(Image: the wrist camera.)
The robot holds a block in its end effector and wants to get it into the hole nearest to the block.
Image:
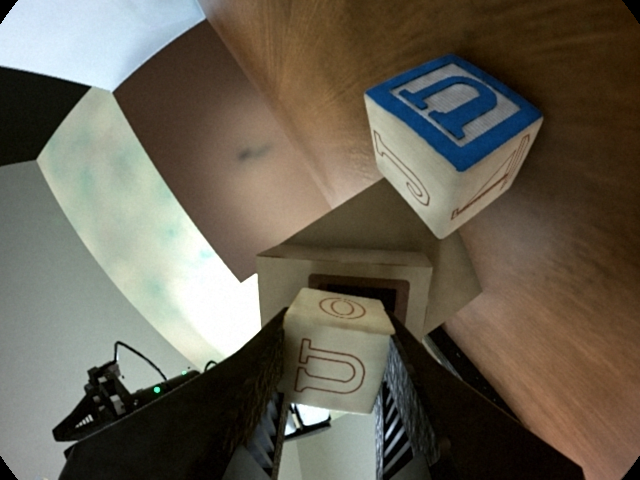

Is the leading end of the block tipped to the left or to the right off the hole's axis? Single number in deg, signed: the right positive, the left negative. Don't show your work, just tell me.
-7

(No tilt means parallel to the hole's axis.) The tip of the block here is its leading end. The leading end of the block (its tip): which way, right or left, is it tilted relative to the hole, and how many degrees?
Left, 7°

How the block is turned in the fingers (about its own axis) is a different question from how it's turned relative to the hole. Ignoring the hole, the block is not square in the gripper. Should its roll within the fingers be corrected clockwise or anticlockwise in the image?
Anticlockwise

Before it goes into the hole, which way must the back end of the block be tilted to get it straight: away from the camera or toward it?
The back end must be tilted 8° away from the camera.

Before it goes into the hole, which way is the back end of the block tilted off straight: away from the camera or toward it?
The back end is tilted 8° toward the camera.

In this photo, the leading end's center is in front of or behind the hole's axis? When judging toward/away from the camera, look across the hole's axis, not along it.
Behind

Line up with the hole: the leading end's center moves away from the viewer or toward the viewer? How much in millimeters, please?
Toward, 2.0 mm

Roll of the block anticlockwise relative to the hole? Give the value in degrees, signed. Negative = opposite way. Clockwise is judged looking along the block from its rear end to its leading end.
-8
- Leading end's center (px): (334, 330)
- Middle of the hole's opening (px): (355, 323)
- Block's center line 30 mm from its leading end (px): (331, 371)
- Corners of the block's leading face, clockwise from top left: (301, 286), (382, 299), (365, 369), (291, 356)
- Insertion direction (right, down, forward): [0.25, -0.16, 0.96]
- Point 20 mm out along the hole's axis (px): (348, 349)
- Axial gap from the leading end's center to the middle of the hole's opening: 7.2 mm
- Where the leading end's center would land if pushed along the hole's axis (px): (338, 322)
